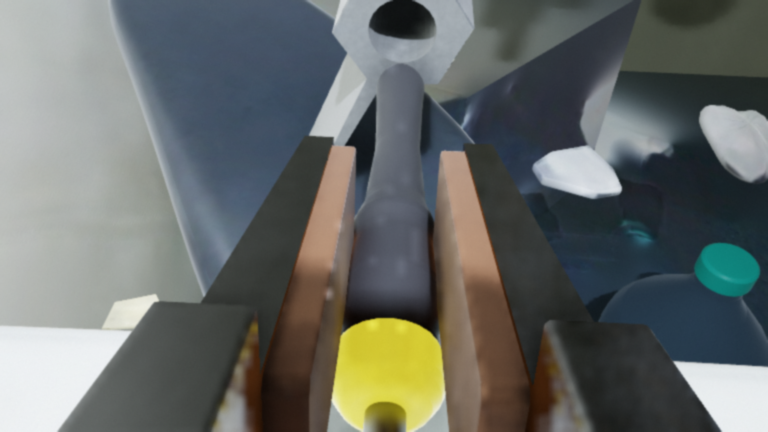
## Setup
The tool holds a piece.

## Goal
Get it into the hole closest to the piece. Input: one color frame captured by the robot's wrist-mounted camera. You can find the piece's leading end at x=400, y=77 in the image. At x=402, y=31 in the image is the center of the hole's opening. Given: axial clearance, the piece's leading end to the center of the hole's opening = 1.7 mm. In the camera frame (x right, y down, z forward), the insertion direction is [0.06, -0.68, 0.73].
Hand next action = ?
Swing the piece's rear end 4° farther from the camera, pivoting on its leading end. Shift the piece 8.8 mm closer to the camera. Then slide it straight in.

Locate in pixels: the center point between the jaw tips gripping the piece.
x=395, y=200

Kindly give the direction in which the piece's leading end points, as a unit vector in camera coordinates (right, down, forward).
[0.04, -0.62, 0.78]

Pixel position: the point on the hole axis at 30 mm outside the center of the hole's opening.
x=394, y=121

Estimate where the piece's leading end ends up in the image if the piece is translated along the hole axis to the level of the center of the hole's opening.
x=401, y=72

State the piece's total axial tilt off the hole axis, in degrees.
5

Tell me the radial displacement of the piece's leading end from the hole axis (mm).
8.9
